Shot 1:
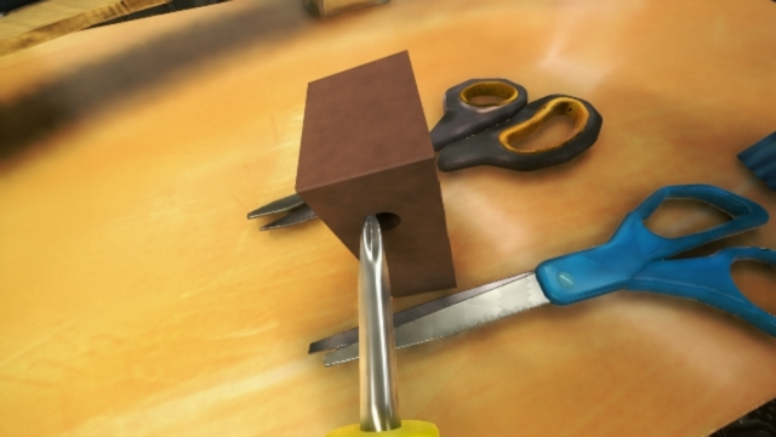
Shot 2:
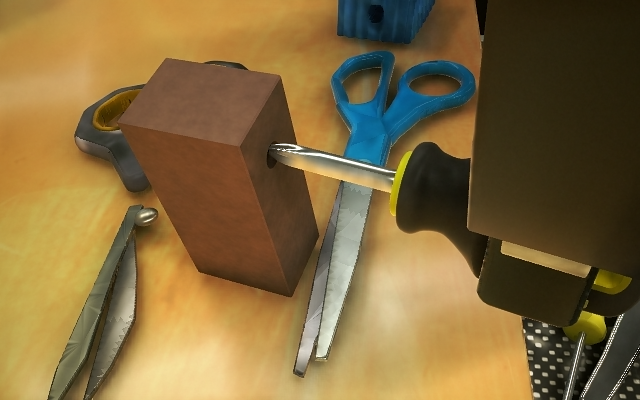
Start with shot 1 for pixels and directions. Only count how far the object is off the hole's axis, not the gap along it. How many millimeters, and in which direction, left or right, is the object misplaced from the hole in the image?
3 mm, left
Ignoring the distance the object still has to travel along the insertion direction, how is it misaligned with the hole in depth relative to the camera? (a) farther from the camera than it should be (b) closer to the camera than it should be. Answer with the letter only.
b
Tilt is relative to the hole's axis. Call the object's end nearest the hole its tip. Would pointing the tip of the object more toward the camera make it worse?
Yes
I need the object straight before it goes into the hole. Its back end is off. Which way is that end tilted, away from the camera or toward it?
Away from the camera.
